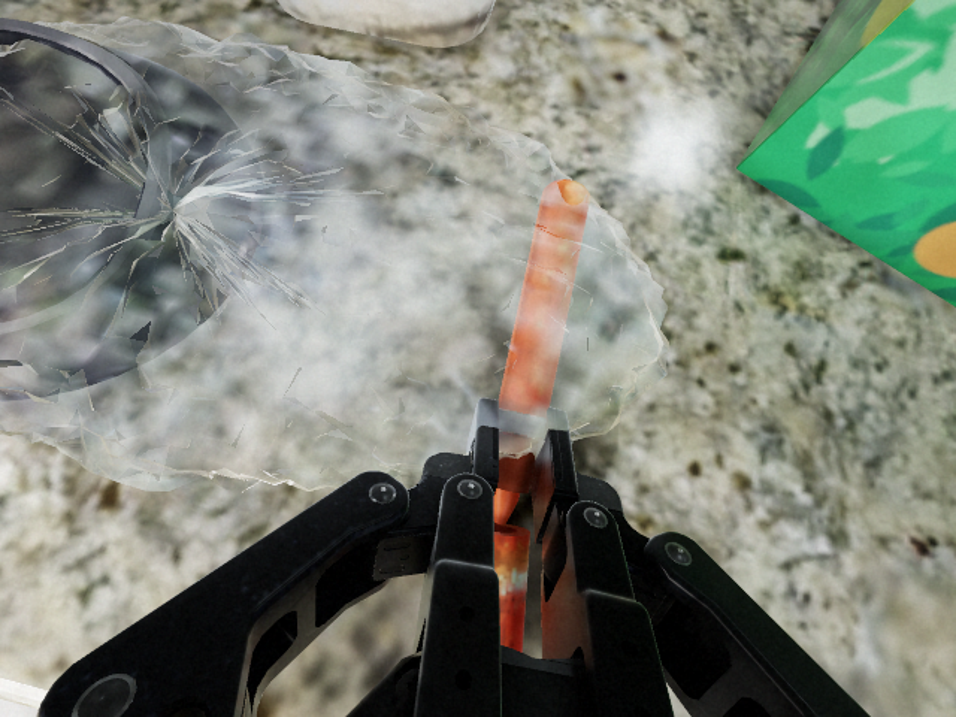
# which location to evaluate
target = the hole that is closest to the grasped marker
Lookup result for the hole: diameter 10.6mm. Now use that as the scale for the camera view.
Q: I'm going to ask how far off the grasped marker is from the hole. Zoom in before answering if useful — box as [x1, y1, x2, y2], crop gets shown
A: [430, 430, 580, 580]
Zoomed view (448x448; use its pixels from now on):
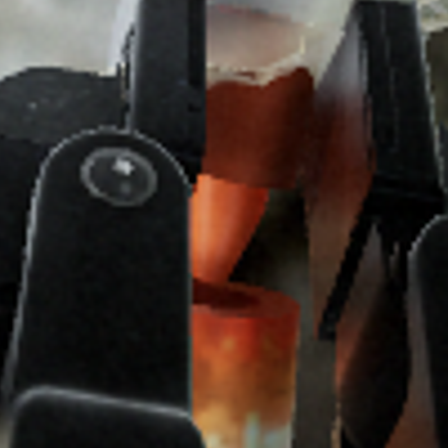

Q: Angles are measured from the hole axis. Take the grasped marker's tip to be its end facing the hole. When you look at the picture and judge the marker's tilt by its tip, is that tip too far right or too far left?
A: The tip is too far left.

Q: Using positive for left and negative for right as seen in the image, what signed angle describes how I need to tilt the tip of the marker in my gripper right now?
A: -8°

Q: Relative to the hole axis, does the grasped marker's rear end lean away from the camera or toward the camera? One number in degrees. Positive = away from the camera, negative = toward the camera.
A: -4

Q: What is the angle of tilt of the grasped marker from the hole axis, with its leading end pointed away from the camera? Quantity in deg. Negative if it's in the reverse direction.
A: +4

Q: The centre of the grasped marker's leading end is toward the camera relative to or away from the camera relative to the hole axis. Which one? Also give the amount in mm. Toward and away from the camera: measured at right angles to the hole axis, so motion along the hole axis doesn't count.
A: Hard to tell from this view: probably between 3 mm toward and 8 mm away. A closer look or another angle would help.

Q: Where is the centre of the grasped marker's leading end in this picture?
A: [207, 277]

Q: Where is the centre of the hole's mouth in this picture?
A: [211, 296]

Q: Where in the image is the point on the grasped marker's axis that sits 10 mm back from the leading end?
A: [227, 183]

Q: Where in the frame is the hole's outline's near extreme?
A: [210, 307]

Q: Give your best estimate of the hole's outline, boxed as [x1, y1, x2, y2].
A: [161, 285, 261, 308]

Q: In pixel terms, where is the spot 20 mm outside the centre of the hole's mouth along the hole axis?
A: [224, 102]

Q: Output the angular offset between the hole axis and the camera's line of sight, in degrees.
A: 79°

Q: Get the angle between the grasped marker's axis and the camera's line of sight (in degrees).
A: 76°

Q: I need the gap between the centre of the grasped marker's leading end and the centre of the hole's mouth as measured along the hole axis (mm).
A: 2 mm

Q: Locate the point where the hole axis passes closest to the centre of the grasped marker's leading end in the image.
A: [212, 280]

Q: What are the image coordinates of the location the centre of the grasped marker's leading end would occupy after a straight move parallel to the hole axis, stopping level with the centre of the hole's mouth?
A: [206, 293]
